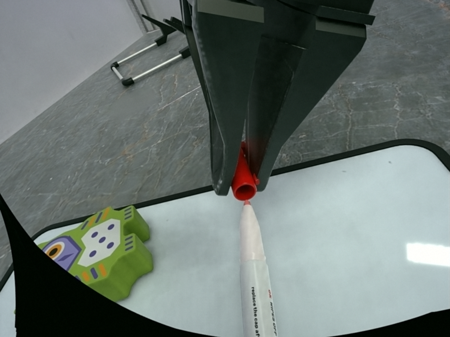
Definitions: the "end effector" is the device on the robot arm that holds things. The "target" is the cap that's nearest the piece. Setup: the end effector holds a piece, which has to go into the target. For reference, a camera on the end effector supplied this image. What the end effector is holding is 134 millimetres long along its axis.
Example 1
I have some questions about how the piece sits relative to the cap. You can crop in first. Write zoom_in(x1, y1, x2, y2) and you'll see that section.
zoom_in(200, 160, 300, 260)
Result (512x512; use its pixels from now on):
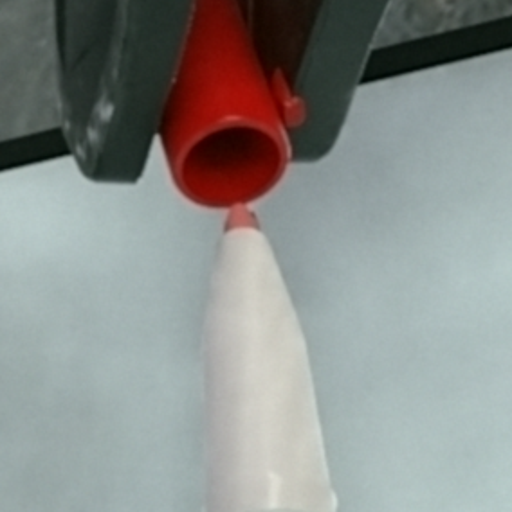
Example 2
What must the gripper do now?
Tilt the piece's back end 9° right, pivoting on its leading end. Move the piece 1.9 mm towards the camera. Then push it straight in.
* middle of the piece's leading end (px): x=239, y=207
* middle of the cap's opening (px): x=231, y=165
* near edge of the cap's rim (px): x=219, y=129
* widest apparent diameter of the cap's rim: 102 px
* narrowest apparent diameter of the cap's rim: 74 px
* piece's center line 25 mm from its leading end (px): x=265, y=454
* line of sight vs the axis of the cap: 43°
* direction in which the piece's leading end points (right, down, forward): [-0.02, -0.64, 0.77]
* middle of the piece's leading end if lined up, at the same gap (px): x=239, y=191
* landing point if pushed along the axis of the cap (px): x=231, y=181
